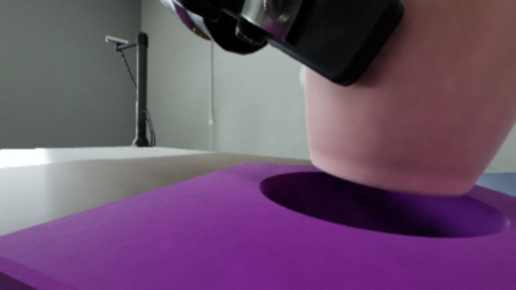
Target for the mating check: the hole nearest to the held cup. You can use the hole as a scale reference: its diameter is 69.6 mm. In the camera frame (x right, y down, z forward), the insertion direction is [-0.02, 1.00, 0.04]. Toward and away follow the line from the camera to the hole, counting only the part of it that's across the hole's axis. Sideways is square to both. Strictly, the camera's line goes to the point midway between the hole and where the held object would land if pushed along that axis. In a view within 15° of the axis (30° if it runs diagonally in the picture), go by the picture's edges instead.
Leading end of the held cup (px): (375,172)
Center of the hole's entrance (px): (354,188)
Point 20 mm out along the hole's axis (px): (356,134)
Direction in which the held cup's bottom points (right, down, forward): [-0.09, 0.99, 0.14]
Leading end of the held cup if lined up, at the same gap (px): (354,177)
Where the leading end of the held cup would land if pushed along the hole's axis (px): (375,182)
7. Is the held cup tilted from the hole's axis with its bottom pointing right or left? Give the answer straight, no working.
Left
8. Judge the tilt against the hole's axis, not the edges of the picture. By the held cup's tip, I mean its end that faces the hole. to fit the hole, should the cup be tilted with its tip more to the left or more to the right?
right
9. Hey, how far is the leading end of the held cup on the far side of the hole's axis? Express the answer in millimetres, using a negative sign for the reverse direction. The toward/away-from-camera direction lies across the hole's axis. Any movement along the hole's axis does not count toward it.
17
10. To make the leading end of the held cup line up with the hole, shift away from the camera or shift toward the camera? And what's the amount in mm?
17 mm toward
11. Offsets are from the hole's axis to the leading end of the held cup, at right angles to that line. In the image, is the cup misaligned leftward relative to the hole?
No
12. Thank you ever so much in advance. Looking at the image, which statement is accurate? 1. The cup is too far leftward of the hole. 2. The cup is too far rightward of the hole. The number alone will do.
2
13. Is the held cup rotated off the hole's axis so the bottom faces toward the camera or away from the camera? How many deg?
3° away
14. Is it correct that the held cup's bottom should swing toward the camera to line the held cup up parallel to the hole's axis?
Yes
